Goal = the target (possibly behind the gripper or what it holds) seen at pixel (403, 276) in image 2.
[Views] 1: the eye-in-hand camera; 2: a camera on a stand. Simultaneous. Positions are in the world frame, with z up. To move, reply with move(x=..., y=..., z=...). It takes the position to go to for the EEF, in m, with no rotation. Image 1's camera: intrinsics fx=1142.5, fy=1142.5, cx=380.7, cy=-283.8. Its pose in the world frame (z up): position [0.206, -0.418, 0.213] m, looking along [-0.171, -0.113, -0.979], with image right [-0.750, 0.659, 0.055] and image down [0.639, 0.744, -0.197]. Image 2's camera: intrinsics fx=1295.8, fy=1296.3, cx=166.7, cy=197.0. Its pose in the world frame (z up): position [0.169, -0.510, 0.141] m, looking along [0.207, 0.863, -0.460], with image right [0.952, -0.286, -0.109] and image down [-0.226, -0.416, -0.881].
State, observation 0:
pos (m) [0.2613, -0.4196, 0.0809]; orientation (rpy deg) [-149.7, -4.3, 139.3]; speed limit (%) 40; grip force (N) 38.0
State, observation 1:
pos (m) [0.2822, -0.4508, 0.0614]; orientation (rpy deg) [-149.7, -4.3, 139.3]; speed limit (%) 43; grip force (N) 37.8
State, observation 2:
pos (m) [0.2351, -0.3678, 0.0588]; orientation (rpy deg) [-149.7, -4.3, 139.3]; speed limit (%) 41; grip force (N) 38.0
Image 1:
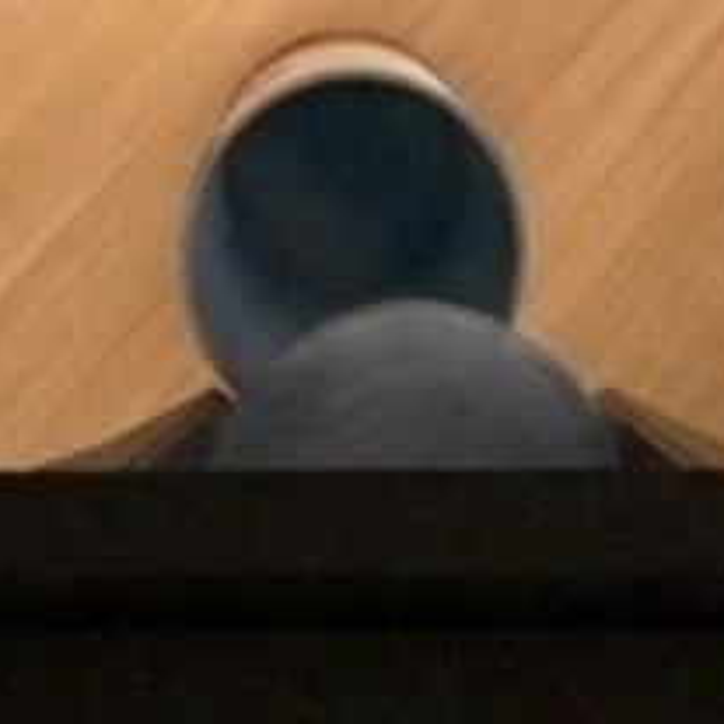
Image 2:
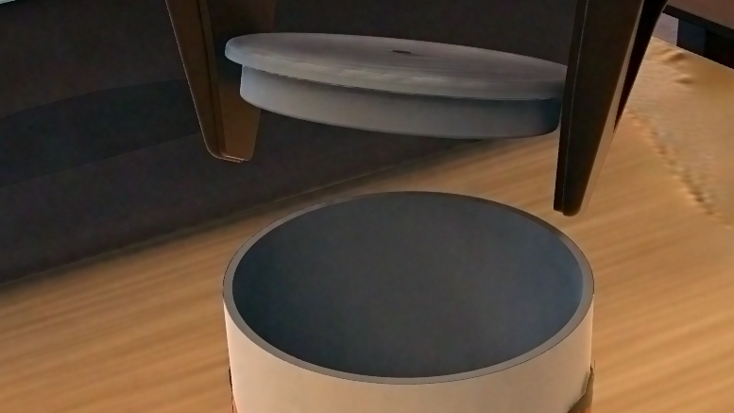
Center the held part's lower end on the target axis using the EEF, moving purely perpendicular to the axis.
move(x=0.2264, y=-0.3872, z=0.0588)
